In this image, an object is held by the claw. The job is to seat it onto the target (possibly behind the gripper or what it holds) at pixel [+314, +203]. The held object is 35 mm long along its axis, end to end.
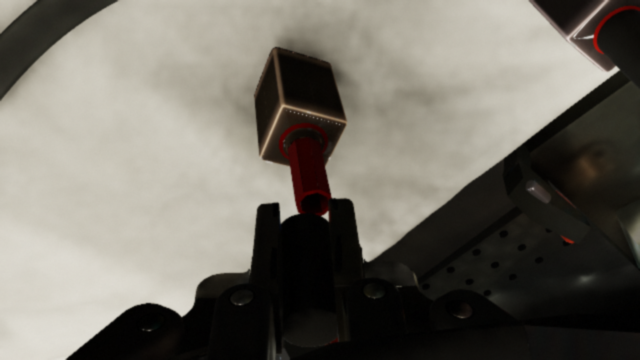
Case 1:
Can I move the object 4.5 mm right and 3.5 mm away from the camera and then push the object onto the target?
No. Swing the object's rear end 3° right, pivoting on its leading end. Then make that move, and push it straight on.
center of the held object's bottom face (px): (304, 232)
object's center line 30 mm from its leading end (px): (310, 313)
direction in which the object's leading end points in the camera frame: [-0.07, -0.64, 0.76]
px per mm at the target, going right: 3.0
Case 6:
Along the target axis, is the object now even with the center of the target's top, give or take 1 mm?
no
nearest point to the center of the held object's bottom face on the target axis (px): (320, 237)
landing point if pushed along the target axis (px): (299, 198)
